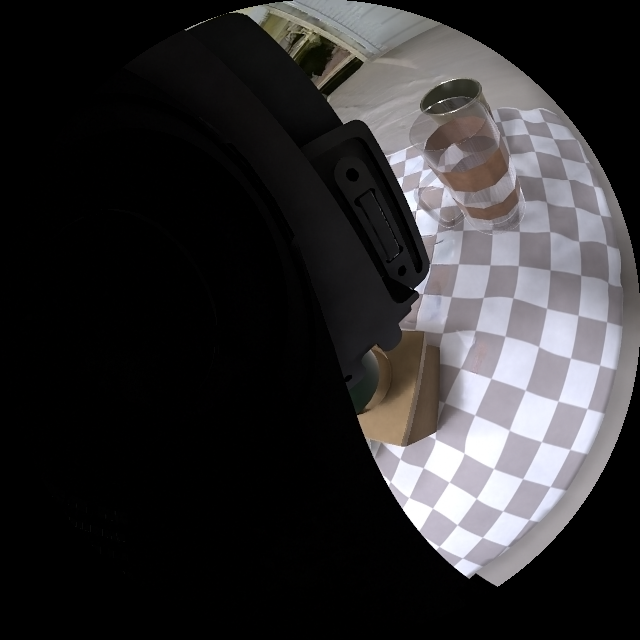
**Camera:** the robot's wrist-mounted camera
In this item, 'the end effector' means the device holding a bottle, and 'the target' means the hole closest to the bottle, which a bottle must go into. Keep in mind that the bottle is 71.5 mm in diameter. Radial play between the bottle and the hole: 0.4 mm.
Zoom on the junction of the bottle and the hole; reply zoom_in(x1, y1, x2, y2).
zoom_in(250, 280, 450, 480)
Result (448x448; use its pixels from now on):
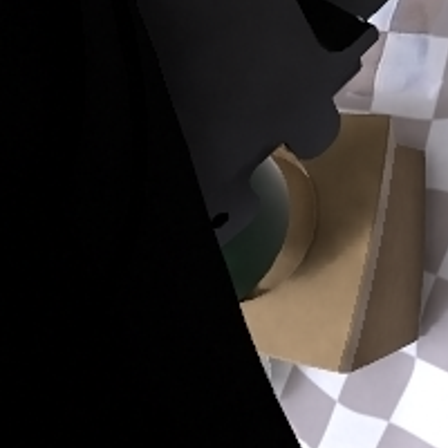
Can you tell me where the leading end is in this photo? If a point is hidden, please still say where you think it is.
(196, 225)
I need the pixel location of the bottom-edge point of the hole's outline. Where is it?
(235, 304)
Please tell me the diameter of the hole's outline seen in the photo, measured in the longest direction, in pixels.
175 px
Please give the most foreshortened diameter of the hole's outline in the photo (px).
153 px
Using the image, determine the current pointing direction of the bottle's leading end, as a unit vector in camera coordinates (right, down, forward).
[0.55, 0.60, 0.57]
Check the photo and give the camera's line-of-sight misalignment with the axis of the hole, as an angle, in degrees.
28°
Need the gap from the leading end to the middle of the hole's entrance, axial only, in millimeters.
25.7 mm
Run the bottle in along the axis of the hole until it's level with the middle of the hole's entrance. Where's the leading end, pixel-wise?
(222, 243)
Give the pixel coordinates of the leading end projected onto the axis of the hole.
(205, 196)
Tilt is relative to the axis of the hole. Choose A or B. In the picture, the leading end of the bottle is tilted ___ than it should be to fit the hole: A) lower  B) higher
A
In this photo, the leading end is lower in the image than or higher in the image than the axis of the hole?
lower
